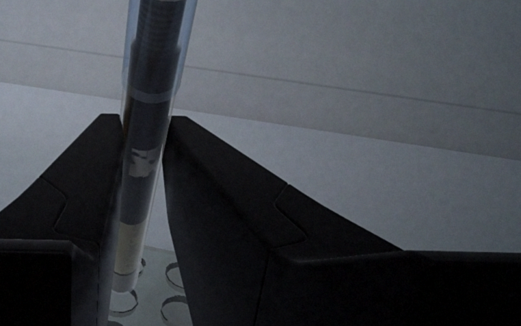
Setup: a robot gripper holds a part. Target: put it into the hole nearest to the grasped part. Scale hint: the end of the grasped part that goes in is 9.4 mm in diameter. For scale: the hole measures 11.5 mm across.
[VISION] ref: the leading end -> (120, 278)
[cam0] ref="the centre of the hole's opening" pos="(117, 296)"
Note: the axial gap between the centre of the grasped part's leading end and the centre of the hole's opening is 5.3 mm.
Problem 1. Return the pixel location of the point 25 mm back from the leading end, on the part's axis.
(126, 239)
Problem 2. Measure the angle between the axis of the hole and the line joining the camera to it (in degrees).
46.3°
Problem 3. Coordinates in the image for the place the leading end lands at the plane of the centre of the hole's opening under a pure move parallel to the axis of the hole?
(119, 292)
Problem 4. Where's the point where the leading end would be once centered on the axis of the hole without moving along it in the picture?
(119, 282)
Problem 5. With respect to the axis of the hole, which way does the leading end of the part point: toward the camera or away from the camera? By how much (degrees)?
Away, 25.2°
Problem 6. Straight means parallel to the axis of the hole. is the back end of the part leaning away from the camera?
no
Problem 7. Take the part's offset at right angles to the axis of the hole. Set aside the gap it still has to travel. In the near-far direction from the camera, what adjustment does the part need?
Move it nearer the camera.
